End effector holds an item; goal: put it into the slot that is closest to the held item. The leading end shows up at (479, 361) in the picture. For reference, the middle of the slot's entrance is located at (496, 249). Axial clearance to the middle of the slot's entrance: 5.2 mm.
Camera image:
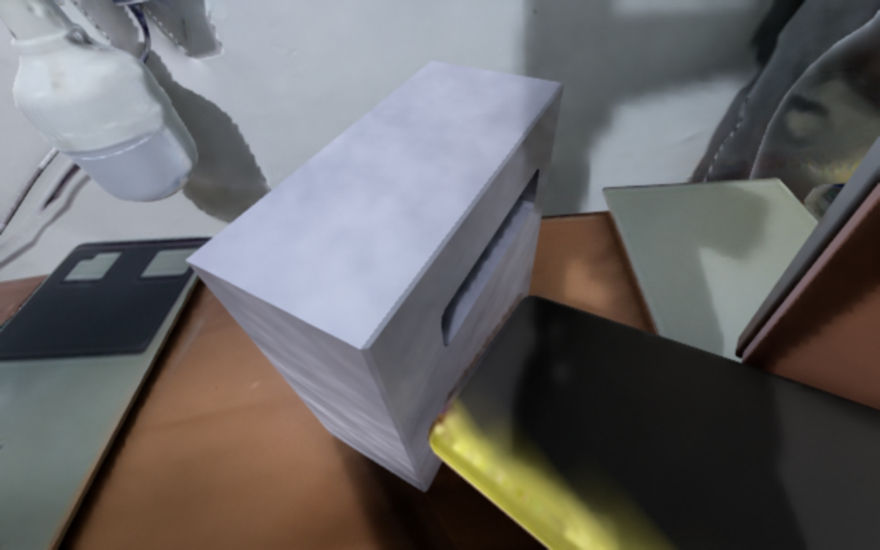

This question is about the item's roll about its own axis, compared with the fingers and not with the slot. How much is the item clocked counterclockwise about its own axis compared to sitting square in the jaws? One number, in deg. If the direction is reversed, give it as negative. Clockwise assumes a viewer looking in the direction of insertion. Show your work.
Across its leading end, its midline runs from (423, 440) to (523, 299)
Square in the fingers, that would run from (423, 440) to (523, 298)
So it's rolled about 0°
Final answer: 0
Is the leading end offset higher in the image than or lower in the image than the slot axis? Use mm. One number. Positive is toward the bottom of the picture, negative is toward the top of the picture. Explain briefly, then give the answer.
Leading end at (479, 361), slot at (496, 249)
Gap along the axis ≈ 5.2 mm
Pushed straight in, it lands at (456, 351)
Its miss has a component of 109.6 px toward the bottom of the picture
Scale that way ≈ 4.9 px/mm
Offset = 109.6 / 4.9 = 22.4 mm
Final answer: 22.4
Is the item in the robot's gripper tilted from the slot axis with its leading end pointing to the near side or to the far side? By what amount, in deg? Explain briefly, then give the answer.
Leading end at (479, 361)
50 mm back along its center line: (788, 525)
If it were straight, that would be at (772, 497)
The difference has a component of 31.1 px to the near side
At about 4.2 px/mm, that's 31.1 / 4.2 = 7.4 mm
Its back end leans asin(7.4 / 50) = 9° that way, so its leading end points to the far side
Final answer: 9° to the far side
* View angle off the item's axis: 71°
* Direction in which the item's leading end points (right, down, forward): [-0.80, -0.34, 0.50]
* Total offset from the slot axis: 22.4 mm
